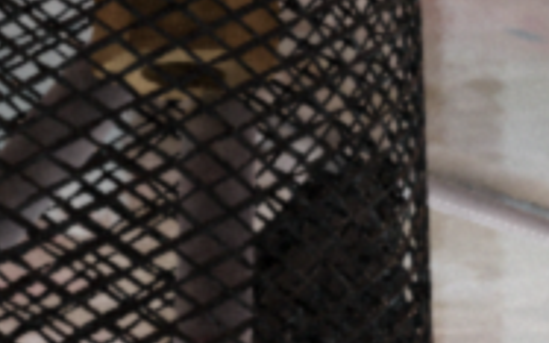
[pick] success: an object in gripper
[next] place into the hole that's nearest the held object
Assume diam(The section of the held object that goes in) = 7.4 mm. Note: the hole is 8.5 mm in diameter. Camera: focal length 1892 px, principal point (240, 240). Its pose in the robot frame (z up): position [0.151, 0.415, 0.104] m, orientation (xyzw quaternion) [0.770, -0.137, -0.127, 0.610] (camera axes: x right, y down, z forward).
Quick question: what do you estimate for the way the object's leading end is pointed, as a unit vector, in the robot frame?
[-0.08, -0.20, -0.98]

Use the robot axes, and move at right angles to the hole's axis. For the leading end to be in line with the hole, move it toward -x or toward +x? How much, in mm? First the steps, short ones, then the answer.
Move to the right ≈ -3.7 mm, along [0.92, -0.39, 0.00]
Move away from the viewer ≈ -3.4 mm, along [-0.39, -0.92, 0.00]
x: -3.7 × 0.92 + -3.4 × -0.39 = -2.1 mm
Answer: 2.1 mm -x

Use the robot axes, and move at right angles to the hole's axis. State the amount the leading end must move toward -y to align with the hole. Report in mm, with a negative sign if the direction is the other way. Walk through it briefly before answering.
Move to the right ≈ -3.7 mm, along [0.92, -0.39, 0.00]
Move away from the viewer ≈ -3.4 mm, along [-0.39, -0.92, 0.00]
y: -3.7 × -0.39 + -3.4 × -0.92 = 4.6 mm
Answer: -4.6

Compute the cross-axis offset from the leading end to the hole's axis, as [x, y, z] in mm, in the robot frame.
[-2.1, 4.6, 0.0]

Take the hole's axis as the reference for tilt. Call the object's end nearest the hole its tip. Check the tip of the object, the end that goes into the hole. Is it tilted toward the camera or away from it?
Away from it

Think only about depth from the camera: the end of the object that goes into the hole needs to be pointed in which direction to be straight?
Toward the camera
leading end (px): (220, 94)
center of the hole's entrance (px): (183, 75)
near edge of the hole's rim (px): (183, 61)
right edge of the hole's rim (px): (226, 76)
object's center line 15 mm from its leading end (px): (216, 229)
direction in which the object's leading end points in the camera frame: [0.02, -0.91, 0.42]
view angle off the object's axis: 61 deg

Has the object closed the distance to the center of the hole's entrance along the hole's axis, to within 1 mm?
yes
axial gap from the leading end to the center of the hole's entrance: 0.8 mm
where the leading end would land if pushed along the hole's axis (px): (220, 86)
